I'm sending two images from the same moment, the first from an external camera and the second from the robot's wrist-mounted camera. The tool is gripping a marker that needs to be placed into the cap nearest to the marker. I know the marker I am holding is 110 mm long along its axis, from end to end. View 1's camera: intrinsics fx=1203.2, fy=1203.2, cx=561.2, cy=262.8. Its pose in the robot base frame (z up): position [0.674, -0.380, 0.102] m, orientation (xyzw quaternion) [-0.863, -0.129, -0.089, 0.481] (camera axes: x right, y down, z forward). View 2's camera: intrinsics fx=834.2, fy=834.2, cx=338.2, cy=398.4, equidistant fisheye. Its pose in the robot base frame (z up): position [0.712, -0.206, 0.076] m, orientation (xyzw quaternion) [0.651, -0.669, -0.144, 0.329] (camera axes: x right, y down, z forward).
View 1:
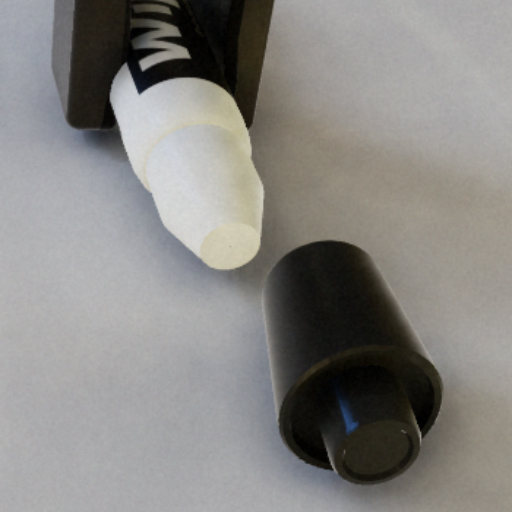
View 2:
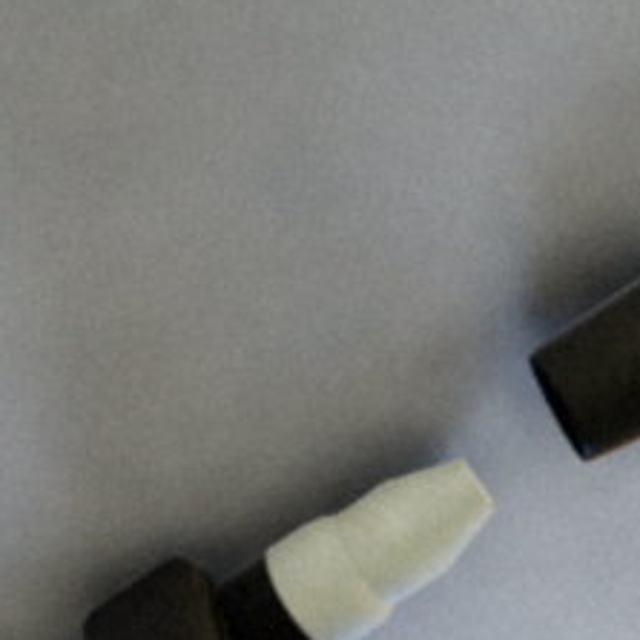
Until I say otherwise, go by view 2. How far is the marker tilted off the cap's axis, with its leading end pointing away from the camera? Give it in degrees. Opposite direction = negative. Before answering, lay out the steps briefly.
If it were straight, the marker would be seen about 91° from end-on
It's seen about 93° from end-on
Its back end leans 93 - 91 = 2° away from the camera, so its leading end points toward the camera
Final answer: -2
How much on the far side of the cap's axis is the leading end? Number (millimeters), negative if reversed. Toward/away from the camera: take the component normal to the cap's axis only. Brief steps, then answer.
View 2: leading end at (478, 483), cap at (559, 406)
View 1: leading end at (230, 246), cap at (322, 289)
Let g be the gap along the axis, d the offset away from view 2's camera, and s the offset downward in view 2
s ≈ 3.8 mm
In view 2 it looks 14.1 mm out along the axis: 0.99 g + 0.12 d = 14.1
In view 1 it looks -9.6 mm across the axis (right is positive): -0.96 d - 0.26 s = -9.6
Solving: g = 13.2 mm, d = 9.0 mm
Final answer: 9.0
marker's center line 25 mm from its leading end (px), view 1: (187, 140)
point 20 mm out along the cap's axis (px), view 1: (293, 204)
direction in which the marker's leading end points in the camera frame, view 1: [0.43, 0.63, -0.65]
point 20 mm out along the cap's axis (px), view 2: (414, 483)
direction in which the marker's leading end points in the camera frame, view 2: [0.81, -0.57, -0.13]
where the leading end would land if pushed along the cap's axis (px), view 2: (565, 436)
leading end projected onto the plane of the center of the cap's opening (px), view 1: (245, 306)
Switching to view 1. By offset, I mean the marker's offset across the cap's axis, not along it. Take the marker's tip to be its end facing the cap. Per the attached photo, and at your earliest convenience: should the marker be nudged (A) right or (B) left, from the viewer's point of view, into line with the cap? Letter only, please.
A
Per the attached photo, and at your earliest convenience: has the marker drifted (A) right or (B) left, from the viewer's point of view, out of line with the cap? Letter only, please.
B
